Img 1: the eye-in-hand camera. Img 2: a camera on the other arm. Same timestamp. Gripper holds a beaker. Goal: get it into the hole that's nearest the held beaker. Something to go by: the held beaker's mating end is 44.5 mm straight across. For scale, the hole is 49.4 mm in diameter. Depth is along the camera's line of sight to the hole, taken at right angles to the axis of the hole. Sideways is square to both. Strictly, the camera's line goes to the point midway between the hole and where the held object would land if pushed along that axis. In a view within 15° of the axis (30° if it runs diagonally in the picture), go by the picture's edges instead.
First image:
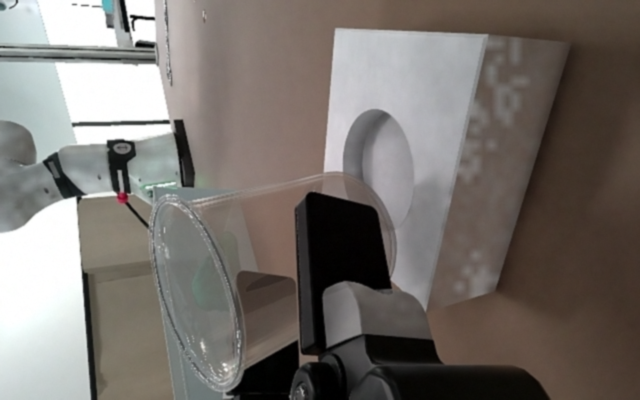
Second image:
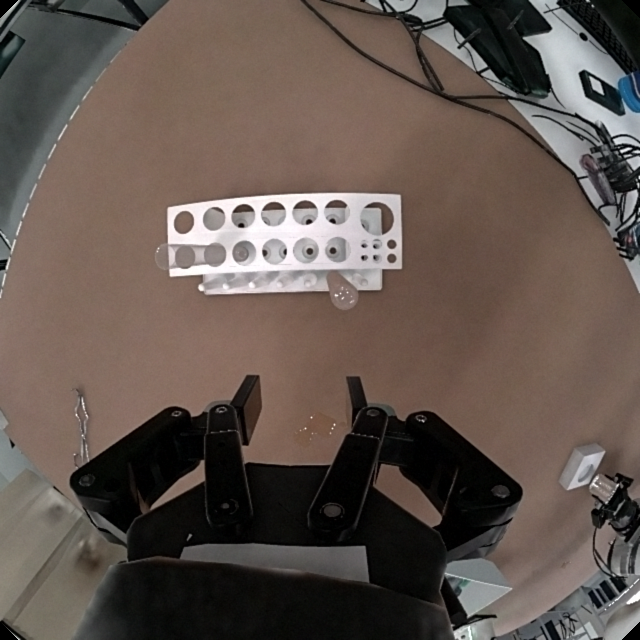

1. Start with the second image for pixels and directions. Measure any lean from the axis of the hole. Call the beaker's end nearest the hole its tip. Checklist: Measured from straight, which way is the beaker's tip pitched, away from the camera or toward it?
The tip is pitched 13.4° toward the camera.
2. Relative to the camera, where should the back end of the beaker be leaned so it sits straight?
Toward the camera
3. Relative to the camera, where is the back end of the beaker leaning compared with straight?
Away from the camera
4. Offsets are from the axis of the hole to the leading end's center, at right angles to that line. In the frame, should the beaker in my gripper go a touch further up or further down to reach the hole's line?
up
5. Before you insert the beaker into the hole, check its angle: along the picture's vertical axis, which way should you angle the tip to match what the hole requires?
Up
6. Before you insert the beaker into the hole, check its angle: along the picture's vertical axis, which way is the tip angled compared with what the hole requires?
Down
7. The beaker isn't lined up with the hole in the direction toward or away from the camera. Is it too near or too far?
Too far
